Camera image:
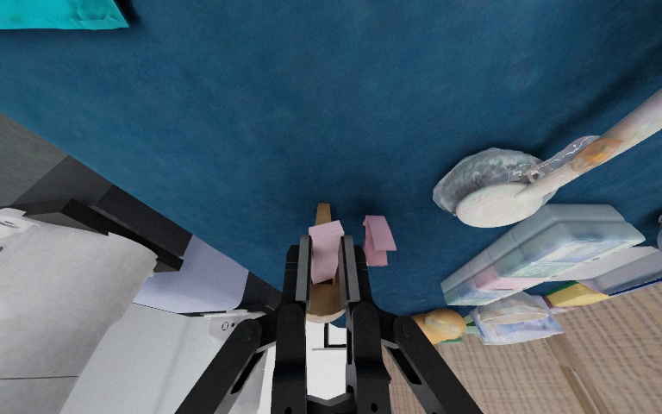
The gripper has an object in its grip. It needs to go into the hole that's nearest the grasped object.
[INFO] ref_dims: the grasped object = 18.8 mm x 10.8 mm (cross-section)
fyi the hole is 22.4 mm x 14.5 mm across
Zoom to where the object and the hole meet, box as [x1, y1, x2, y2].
[270, 210, 370, 310]
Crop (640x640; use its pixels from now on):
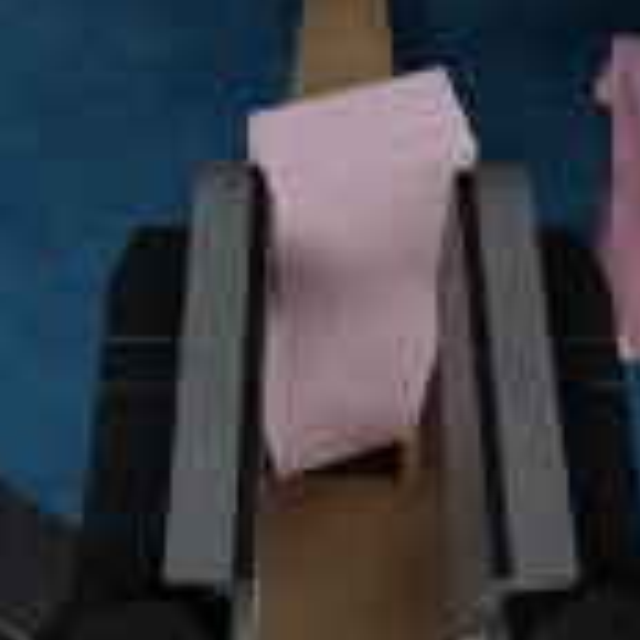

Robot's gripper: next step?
Turn the object 19° clockwise, as seen from its tail end. Then slide it straight in.

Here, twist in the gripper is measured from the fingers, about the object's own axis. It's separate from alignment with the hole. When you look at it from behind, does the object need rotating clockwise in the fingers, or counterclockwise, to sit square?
clockwise

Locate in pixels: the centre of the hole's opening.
[334, 421]

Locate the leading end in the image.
[335, 417]

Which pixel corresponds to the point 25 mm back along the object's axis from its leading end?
[342, 348]

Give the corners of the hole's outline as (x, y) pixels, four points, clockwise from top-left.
[254, 367], [416, 371], [417, 477], [247, 474]

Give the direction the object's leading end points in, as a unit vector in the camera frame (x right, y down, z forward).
[-0.07, 0.59, 0.80]

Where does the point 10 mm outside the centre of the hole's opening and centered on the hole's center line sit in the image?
[336, 394]

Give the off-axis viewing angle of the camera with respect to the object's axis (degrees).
19°

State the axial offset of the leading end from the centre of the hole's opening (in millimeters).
0.5 mm

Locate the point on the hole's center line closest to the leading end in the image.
[334, 420]

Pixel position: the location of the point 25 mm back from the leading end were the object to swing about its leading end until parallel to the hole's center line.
[341, 346]

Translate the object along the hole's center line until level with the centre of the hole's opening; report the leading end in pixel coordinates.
[335, 419]

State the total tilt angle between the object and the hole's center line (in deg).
1°
